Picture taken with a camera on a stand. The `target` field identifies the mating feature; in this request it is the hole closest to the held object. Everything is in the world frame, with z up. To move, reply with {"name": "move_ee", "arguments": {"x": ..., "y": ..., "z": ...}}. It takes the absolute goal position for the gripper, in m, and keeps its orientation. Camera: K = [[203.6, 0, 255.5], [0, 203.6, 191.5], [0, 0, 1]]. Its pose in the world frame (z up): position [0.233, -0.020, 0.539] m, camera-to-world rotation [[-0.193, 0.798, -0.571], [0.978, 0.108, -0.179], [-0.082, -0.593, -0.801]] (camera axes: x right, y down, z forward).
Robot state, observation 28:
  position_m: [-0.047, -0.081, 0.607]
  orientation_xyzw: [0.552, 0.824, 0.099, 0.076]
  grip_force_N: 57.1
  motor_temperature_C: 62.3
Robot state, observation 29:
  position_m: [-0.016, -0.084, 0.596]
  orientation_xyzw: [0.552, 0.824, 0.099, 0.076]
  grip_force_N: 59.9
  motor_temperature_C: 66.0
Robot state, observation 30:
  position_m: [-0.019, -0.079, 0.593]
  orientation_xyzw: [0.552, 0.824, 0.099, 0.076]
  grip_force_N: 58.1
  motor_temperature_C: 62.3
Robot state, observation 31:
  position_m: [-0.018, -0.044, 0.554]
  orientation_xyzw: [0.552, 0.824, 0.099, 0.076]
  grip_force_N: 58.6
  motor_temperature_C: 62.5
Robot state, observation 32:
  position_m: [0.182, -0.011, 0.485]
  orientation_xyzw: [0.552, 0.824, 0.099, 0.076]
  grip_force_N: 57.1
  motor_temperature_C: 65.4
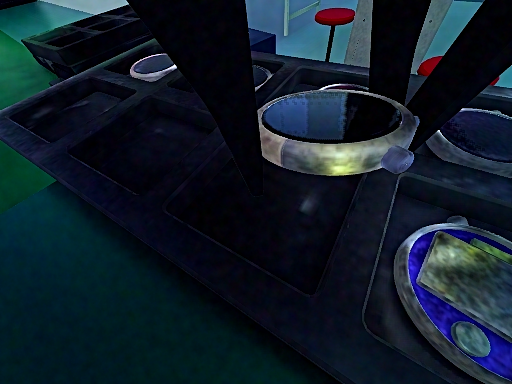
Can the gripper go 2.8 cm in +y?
{"name": "move_ee", "arguments": {"x": 0.182, "y": 0.017, "z": 0.485}}

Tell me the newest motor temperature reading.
65.4 C

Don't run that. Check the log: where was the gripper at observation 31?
[-0.018, -0.044, 0.554]

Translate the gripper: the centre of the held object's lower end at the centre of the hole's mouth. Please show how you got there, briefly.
Now at [0.182, -0.011, 0.485]
Move by [0.004, -0.018, -0.022]
x: 0.182 + 0.004 = 0.186
y: -0.011 - 0.018 = -0.029
z: 0.485 - 0.022 = 0.463
Answer: {"name": "move_ee", "arguments": {"x": 0.186, "y": -0.029, "z": 0.463}}
